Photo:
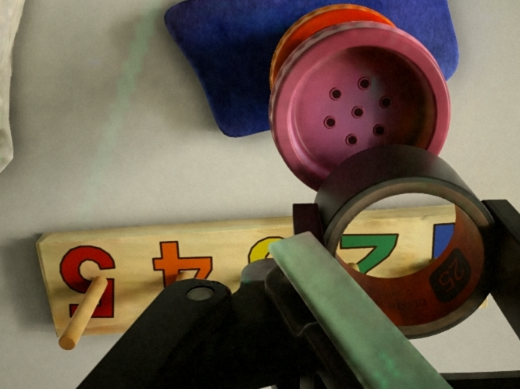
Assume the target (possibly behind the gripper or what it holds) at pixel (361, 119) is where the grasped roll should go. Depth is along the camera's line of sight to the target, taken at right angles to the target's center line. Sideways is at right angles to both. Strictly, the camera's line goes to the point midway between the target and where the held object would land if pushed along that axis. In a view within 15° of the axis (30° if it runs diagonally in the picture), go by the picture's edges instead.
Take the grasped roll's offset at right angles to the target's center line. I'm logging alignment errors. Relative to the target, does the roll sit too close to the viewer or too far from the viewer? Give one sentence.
It sits too far from the viewer.
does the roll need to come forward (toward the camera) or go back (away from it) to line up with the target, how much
forward, 30.3 mm
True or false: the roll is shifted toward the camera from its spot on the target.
False
